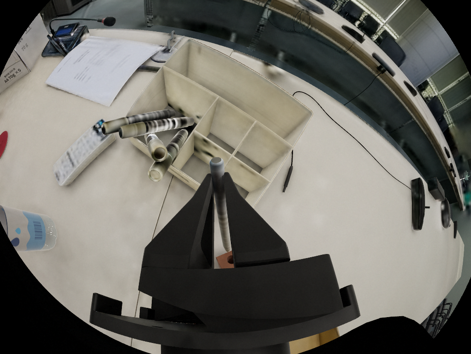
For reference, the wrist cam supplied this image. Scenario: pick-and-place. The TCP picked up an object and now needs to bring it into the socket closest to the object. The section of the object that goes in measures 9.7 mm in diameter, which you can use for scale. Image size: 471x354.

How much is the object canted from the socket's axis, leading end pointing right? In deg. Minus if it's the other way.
0
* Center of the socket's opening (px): (231, 259)
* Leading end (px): (227, 250)
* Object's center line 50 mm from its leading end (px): (224, 229)
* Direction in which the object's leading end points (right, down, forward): [0.02, 0.75, 0.66]
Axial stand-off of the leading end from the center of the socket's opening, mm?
Unclear at this size: probably 16 to 42 mm. A closer look would help.
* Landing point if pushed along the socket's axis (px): (229, 258)
